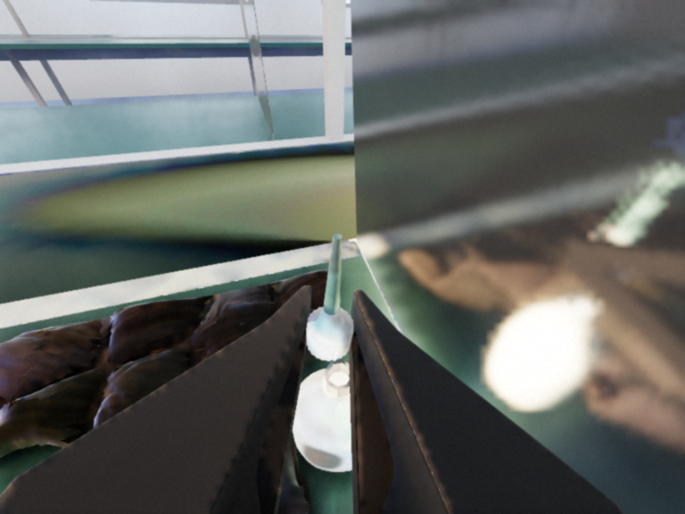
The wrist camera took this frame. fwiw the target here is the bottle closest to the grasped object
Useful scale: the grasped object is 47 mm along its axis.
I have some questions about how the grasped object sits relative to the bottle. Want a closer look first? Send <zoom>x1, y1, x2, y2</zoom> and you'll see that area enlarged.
<zoom>240, 250, 440, 450</zoom>
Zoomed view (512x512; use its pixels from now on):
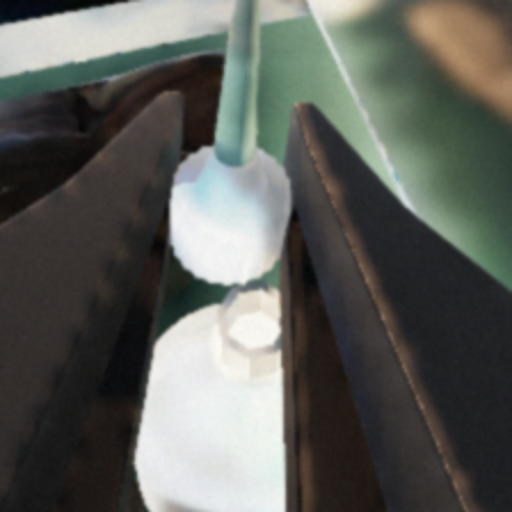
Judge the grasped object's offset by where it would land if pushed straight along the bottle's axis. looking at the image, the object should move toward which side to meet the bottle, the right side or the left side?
the right side
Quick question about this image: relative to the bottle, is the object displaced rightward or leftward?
It's displaced leftward.
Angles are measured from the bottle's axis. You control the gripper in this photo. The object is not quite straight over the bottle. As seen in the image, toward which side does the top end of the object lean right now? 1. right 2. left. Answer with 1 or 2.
1
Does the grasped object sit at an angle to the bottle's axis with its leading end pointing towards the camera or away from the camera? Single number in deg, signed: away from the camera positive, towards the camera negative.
+1
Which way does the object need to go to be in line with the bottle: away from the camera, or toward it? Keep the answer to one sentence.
It needs to go toward the camera.
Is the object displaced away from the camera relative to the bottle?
Yes
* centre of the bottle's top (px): (255, 318)
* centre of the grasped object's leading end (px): (228, 230)
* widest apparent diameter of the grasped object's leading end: 118 px
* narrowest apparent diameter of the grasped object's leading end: 105 px
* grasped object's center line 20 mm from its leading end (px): (235, 141)
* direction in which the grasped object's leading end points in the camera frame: [-0.08, 0.74, 0.67]
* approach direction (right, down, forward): [-0.02, 0.75, 0.66]
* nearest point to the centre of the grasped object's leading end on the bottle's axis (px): (256, 248)
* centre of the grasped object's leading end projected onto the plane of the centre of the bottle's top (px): (230, 301)
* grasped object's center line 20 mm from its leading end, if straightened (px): (225, 139)
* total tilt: 4°
